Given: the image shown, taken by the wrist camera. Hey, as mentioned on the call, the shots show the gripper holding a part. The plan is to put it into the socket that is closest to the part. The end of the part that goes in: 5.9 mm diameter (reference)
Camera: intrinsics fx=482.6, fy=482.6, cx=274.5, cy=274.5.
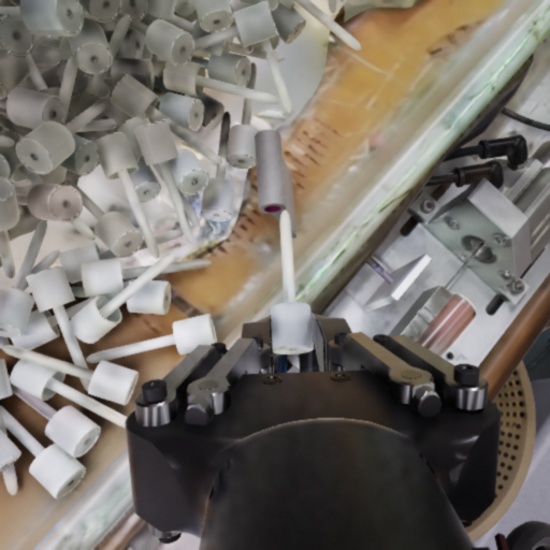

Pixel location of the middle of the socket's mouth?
(272, 208)
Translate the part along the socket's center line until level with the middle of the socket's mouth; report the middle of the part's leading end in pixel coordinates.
(284, 205)
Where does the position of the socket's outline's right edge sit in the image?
(280, 208)
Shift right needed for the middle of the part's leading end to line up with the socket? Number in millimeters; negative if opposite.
-6.4
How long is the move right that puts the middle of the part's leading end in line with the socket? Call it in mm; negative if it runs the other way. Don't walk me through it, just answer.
-6.4
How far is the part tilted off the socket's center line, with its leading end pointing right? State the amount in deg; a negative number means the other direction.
1
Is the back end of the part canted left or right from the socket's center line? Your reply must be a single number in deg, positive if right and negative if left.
-1
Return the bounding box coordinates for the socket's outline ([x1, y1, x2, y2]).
[264, 205, 279, 211]
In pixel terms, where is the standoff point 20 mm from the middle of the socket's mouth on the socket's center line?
(274, 244)
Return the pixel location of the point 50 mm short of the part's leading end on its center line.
(289, 302)
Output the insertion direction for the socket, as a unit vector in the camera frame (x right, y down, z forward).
[-0.06, -0.96, 0.26]
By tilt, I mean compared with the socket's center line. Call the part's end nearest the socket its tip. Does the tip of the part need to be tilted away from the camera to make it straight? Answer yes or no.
no
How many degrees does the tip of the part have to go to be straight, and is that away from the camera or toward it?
5°, toward the camera
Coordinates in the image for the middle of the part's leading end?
(284, 210)
